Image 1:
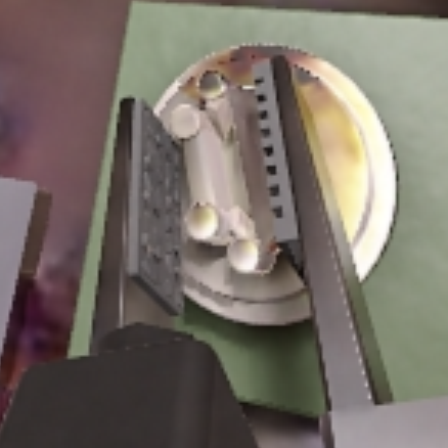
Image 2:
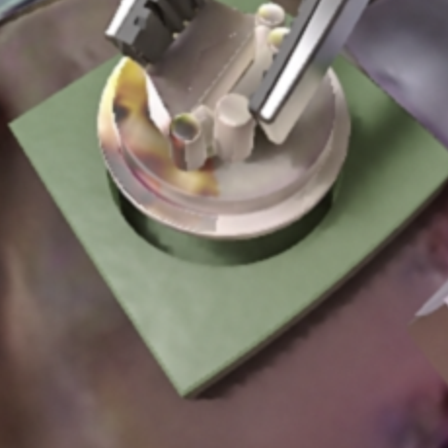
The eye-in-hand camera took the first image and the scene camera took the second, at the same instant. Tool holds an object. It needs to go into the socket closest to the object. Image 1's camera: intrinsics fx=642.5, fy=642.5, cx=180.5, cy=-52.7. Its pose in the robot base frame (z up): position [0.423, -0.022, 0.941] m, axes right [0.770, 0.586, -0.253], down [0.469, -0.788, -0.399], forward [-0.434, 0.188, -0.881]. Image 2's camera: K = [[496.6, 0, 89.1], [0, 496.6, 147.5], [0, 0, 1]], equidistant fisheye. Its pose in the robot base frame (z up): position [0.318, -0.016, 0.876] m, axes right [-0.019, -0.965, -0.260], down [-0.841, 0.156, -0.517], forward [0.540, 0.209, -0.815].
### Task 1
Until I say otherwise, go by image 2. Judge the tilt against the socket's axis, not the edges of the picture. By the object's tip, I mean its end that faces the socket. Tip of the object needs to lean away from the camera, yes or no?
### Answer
No

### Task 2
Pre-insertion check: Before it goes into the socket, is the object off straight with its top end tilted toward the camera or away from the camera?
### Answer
Its top end is tilted 4° toward the camera.

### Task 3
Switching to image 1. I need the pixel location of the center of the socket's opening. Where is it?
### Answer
(266, 175)

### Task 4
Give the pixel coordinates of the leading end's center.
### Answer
(260, 174)

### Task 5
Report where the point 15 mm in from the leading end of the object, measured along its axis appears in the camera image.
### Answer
(245, 167)

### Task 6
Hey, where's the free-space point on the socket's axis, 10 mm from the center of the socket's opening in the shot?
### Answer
(261, 171)

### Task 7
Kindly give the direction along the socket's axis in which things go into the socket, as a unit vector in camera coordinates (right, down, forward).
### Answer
[0.25, 0.40, 0.88]

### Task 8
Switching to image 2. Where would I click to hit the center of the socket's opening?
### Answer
(224, 149)

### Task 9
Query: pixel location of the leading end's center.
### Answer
(224, 119)

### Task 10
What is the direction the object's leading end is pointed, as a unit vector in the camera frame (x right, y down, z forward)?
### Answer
[0.22, 0.45, 0.86]

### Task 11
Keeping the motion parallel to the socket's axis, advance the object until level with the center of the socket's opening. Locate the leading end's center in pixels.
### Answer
(225, 147)

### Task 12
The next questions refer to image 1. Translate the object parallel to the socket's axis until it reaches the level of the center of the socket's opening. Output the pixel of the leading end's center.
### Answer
(267, 178)

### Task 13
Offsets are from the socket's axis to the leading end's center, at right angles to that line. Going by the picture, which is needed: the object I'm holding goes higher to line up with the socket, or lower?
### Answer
higher

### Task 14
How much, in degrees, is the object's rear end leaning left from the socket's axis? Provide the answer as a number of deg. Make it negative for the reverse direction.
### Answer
5

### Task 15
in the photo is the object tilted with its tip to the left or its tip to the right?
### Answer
right
